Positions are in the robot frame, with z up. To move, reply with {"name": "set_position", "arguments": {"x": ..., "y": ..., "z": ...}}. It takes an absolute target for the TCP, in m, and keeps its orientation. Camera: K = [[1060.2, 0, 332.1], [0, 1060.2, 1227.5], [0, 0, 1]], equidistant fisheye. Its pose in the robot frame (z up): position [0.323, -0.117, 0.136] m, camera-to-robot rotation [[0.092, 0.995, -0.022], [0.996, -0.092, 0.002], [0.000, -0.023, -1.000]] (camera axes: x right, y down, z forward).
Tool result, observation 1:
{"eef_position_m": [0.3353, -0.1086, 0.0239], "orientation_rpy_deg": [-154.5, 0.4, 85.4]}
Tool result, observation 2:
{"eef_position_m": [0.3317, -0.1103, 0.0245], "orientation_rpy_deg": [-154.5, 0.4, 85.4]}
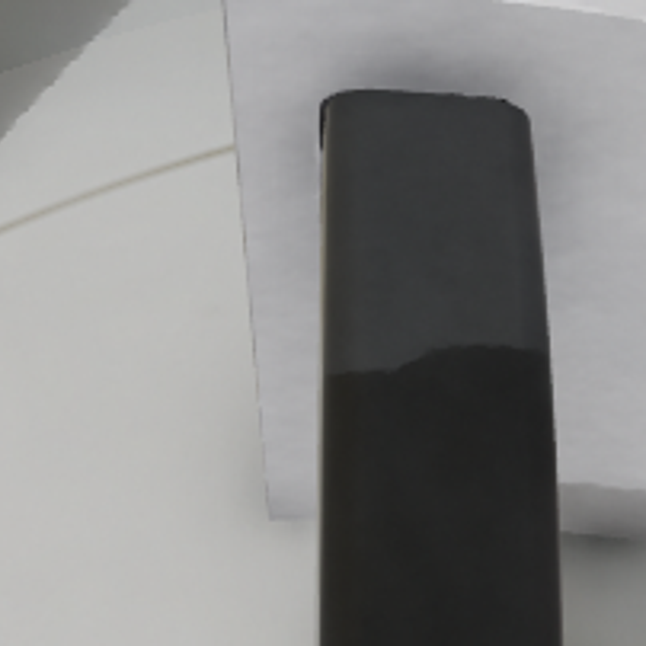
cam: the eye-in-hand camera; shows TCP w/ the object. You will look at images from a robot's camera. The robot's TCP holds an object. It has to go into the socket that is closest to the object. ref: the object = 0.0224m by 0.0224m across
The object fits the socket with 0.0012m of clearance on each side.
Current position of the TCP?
[0.3317, -0.1103, 0.0245]
